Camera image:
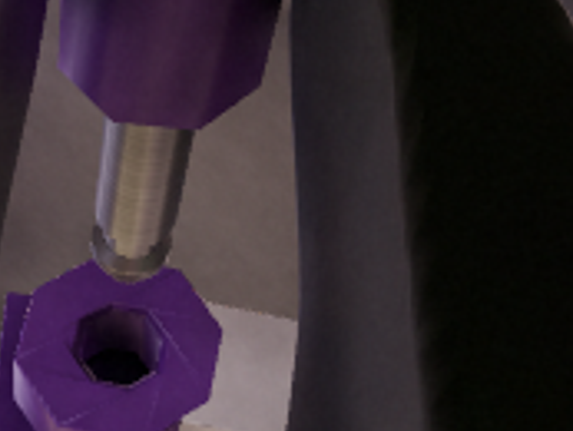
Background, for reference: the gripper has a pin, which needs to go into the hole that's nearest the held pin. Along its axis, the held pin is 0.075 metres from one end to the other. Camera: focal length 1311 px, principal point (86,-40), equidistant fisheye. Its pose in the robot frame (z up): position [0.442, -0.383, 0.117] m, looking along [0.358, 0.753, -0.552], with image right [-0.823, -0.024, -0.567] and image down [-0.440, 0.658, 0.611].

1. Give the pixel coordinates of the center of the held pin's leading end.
(127,266)
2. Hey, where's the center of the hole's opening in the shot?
(120,346)
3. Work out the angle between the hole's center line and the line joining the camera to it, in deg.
25
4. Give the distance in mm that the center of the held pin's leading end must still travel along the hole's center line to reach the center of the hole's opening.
11.8 mm
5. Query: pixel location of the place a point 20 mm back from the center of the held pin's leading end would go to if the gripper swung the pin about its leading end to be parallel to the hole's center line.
(140,161)
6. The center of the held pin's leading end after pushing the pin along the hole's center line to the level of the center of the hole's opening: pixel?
(121,316)
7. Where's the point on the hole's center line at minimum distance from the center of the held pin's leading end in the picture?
(127,297)
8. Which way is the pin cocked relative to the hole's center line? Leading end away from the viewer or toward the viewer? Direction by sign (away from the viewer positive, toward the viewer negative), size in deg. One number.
+1
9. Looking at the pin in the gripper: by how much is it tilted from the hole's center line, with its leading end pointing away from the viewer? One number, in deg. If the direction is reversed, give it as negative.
+1
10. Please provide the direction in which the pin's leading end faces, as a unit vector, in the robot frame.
[0.02, 1.00, 0.01]
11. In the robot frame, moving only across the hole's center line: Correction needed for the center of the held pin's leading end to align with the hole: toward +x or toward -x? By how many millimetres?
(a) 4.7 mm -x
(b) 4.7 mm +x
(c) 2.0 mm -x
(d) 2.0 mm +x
c
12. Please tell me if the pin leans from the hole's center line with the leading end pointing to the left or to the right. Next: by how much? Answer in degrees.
1° left
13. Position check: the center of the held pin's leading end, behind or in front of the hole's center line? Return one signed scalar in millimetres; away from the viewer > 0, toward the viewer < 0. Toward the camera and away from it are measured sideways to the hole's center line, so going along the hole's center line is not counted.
+3.7
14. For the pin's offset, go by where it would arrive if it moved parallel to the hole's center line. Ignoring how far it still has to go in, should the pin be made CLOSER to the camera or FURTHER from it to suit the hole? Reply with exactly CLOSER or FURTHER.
CLOSER
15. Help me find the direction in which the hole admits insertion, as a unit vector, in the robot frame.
[0.00, 1.00, 0.02]
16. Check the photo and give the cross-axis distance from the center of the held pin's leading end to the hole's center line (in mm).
3.7
